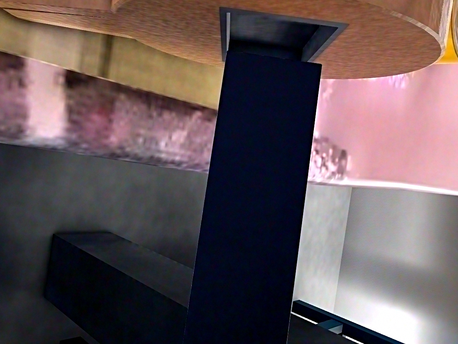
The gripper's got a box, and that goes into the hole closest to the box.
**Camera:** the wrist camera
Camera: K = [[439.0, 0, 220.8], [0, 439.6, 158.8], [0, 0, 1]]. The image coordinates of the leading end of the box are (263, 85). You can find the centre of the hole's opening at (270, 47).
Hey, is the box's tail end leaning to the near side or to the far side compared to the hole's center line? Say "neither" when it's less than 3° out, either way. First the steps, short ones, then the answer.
If it were straight, the box would be seen about 81° from end-on
It's seen about 74° from end-on
Its tail end leans 81 - 74 = 7° to the near side, so its leading end points to the far side
Answer: Near side
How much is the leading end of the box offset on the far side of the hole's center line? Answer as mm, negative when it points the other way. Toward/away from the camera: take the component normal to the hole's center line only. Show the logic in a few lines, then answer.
Leading end at (263, 85), hole at (270, 47)
Gap along the axis ≈ 15.6 mm
Pushed straight in, it lands at (268, 50)
Its miss has a component of 3.4 px to the far side
Scale that way ≈ 0.55 px/mm
Offset = 3.4 / 0.55 = 6.2 mm
Answer: 6.2
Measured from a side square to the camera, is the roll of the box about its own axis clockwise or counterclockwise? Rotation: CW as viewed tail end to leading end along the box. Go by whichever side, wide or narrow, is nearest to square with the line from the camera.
Clockwise
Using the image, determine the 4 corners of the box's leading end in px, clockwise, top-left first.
(227, 49), (322, 63), (288, 109), (223, 100)
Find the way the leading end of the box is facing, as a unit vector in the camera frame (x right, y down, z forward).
[0.15, -0.98, 0.10]
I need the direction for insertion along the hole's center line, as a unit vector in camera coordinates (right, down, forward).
[0.13, -0.99, -0.03]
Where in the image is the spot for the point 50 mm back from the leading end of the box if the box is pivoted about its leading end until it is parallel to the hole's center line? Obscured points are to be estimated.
(248, 197)
